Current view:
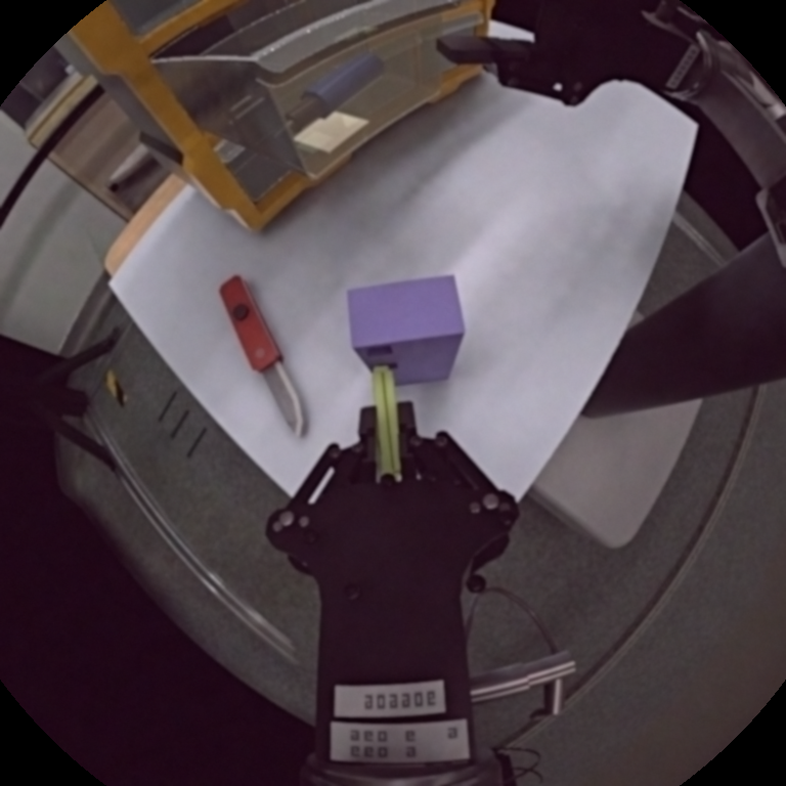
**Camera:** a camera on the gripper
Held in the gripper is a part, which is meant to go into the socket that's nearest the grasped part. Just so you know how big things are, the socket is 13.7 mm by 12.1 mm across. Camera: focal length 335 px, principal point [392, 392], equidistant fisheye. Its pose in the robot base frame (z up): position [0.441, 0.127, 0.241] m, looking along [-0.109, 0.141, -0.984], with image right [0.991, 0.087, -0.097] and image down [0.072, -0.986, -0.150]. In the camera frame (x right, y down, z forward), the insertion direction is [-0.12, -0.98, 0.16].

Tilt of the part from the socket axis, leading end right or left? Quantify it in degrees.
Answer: 0°
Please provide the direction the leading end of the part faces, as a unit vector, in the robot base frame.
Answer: [-0.20, 0.98, -0.06]
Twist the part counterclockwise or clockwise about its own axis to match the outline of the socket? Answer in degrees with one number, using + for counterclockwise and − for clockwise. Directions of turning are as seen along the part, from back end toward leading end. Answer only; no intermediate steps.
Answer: 13
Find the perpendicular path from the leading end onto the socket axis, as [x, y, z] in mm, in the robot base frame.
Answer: [2.4, 0.5, -8.7]
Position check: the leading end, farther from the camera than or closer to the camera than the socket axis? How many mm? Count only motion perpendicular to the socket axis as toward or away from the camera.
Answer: Hard to tell from this view: probably between 14.0 mm closer and 3.0 mm closer. A closer look or another angle would help.
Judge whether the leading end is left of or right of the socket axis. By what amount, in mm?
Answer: left, 3.3 mm
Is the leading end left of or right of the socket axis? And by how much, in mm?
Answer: left, 3.3 mm
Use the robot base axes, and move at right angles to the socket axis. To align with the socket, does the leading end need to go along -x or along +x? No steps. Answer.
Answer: +x
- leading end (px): [380, 368]
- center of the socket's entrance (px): [386, 366]
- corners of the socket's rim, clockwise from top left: [373, 365], [396, 362], [398, 368], [377, 370]
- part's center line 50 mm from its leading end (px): [391, 466]
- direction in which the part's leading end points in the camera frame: [-0.11, -0.97, 0.22]
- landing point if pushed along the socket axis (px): [380, 363]
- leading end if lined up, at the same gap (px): [387, 371]
